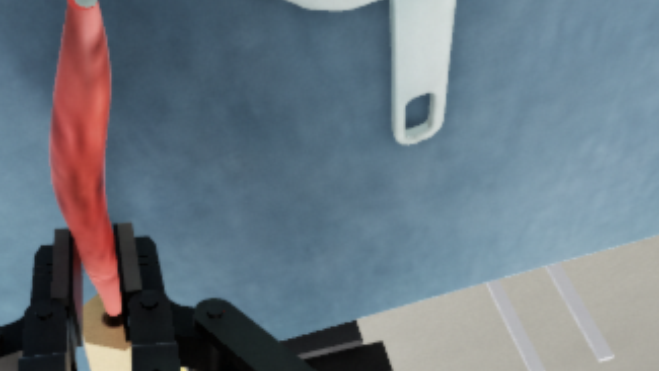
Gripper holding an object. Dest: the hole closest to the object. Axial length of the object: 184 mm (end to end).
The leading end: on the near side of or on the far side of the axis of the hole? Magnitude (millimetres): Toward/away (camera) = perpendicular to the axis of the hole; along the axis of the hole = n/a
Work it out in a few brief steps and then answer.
Leading end at (113, 307), hole at (114, 318)
Gap along the axis ≈ 6.1 mm
Pushed straight in, it lands at (114, 315)
Its miss has a component of 3.1 px to the far side
Scale that way ≈ 1.73 px/mm
Offset = 3.1 / 1.73 = 1.8 mm
Answer: Far side, 1.8 mm
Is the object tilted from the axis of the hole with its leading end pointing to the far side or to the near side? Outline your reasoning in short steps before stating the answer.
Leading end at (113, 307)
50 mm back along its center line: (106, 267)
If it were straight, that would be at (105, 237)
The difference has a component of 26.7 px to the near side
At about 1.97 px/mm, that's 26.7 / 1.97 = 13.6 mm
Its back end leans asin(13.6 / 50) = 16° that way, so its leading end points to the far side
Answer: Far side
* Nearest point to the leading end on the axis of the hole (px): (114, 311)
